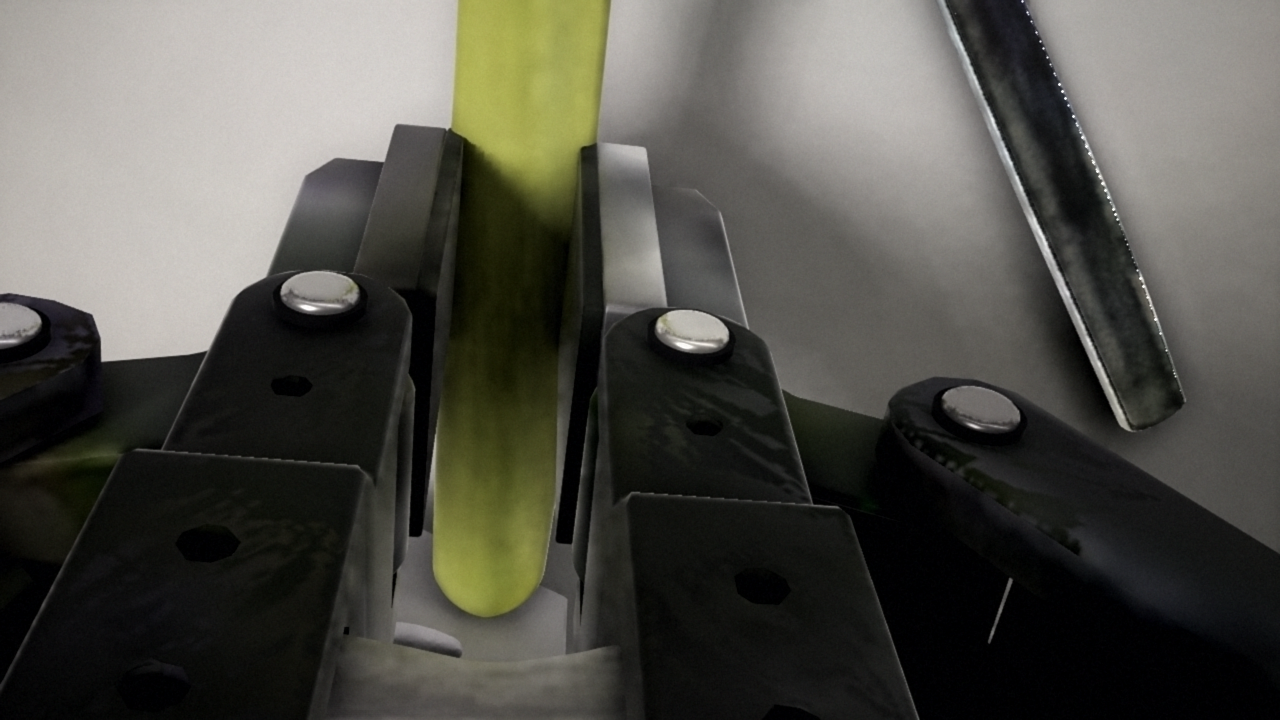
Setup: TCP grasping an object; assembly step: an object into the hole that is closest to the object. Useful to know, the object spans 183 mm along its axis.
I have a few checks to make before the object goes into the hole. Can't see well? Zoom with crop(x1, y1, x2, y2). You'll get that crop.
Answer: crop(200, 210, 710, 720)
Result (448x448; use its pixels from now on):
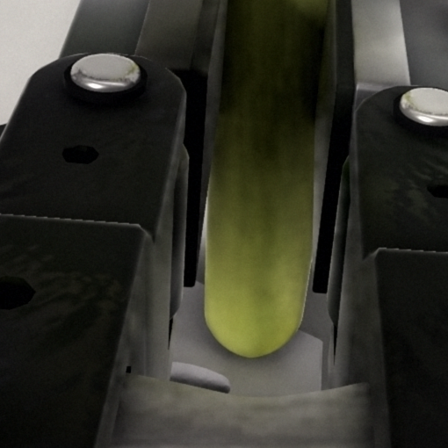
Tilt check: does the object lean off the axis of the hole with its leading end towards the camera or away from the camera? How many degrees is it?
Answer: 1° away
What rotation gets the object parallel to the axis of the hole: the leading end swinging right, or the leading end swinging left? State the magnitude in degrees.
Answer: 0°
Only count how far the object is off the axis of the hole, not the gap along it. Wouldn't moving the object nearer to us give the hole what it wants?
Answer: Yes
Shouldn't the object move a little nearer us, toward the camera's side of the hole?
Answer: Yes
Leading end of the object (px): (251, 341)
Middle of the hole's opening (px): (169, 384)
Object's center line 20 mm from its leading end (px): (261, 219)
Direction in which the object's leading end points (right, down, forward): [-0.12, 0.85, 0.51]
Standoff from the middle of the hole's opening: 1 mm
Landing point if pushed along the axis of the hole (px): (250, 346)
